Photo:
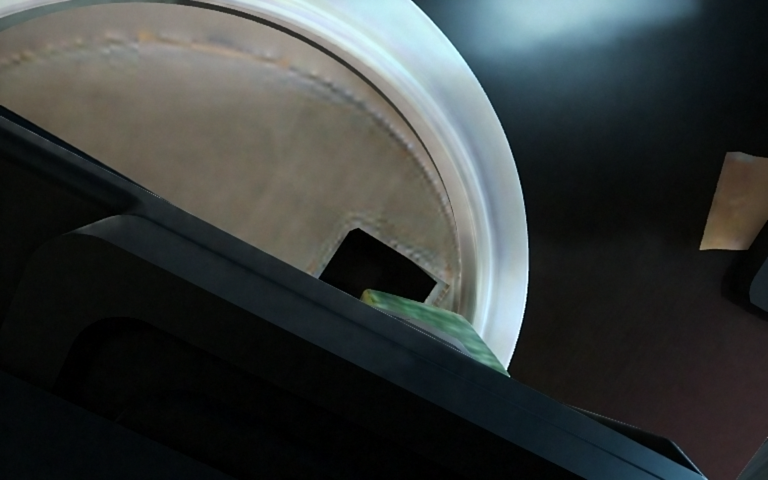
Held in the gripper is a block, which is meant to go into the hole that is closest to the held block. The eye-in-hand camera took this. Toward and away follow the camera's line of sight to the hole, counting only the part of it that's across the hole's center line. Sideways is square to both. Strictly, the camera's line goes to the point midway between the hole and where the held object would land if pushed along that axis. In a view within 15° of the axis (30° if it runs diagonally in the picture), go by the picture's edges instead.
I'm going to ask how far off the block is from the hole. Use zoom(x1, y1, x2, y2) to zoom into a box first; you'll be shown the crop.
zoom(180, 90, 570, 480)
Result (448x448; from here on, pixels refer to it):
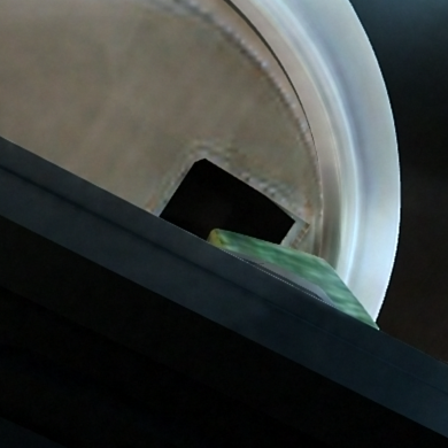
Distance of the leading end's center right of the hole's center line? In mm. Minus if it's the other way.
0.6
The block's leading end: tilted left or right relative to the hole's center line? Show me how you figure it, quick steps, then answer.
Leading end at (244, 297)
10 mm back along its center line: (257, 322)
If it were straight, that would be at (259, 321)
The difference has a component of 2.8 px left
At about 4.72 px/mm, that's 2.8 / 4.72 = 0.6 mm
Its back end leans asin(0.6 / 10) = 3° that way, so its leading end points right
So: Right
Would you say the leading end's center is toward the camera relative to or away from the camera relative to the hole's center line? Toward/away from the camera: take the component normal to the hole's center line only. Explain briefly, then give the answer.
Leading end at (244, 297), hole at (214, 254)
Gap along the axis ≈ 8.5 mm
Pushed straight in, it lands at (233, 279)
Its miss has a component of 30.8 px away from the camera
Scale that way ≈ 3.58 px/mm
Offset = 30.8 / 3.58 = 8.6 mm
So: Away
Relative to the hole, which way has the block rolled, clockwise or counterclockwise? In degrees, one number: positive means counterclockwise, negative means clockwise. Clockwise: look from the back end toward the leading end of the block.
13
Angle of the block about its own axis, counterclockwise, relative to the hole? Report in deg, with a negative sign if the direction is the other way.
13
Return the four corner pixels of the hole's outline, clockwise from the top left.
(199, 154), (313, 222), (228, 342), (109, 289)
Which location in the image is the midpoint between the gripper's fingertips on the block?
(247, 349)
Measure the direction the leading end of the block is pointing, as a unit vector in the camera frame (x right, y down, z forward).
[-0.25, -0.35, 0.90]
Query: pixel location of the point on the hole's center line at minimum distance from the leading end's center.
(225, 271)
